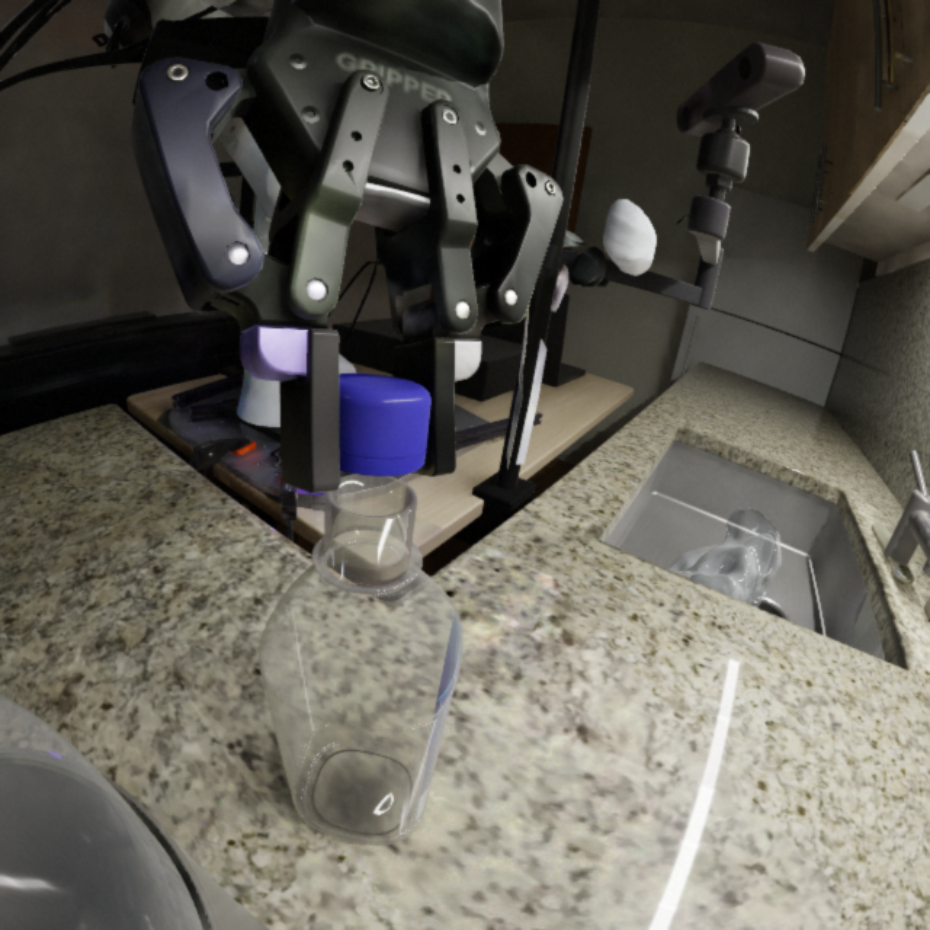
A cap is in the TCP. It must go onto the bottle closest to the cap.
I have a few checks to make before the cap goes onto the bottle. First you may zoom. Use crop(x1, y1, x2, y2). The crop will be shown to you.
crop(240, 340, 490, 590)
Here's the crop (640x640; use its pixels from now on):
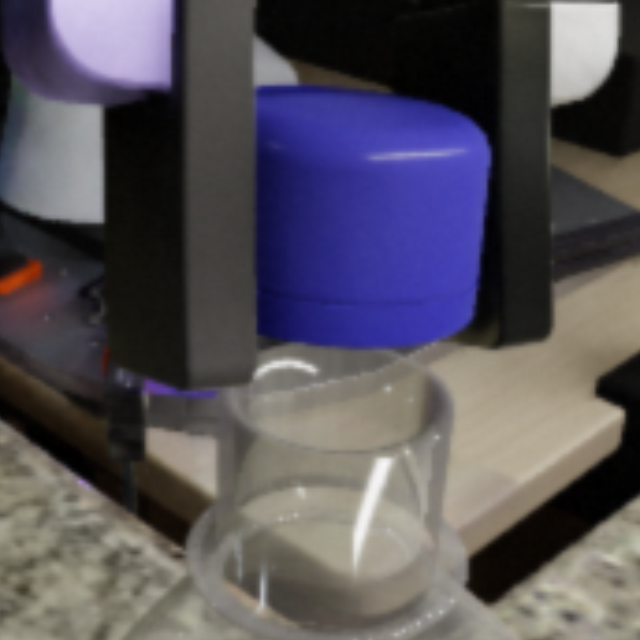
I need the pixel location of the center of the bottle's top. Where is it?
(336, 395)
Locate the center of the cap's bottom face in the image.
(328, 296)
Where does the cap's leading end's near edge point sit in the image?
(324, 348)
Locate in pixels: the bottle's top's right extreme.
(456, 404)
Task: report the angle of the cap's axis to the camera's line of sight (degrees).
72°
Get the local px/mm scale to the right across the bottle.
9.4
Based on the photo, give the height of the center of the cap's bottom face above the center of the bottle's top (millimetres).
10.7 mm
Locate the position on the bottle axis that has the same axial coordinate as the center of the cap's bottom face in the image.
(343, 304)
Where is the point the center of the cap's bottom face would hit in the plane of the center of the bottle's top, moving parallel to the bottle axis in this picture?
(322, 387)
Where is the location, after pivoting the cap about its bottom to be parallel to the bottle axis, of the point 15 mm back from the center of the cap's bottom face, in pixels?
(340, 158)
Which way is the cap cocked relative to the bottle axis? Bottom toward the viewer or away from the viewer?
Toward
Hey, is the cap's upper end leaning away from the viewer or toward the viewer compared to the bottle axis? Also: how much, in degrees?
Away, 7°
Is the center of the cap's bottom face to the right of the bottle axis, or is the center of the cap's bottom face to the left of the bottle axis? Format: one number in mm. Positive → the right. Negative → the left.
-1.6
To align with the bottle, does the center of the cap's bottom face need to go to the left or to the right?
Right
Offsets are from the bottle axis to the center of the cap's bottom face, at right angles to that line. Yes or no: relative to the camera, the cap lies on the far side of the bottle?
Yes
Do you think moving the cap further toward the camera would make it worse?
No
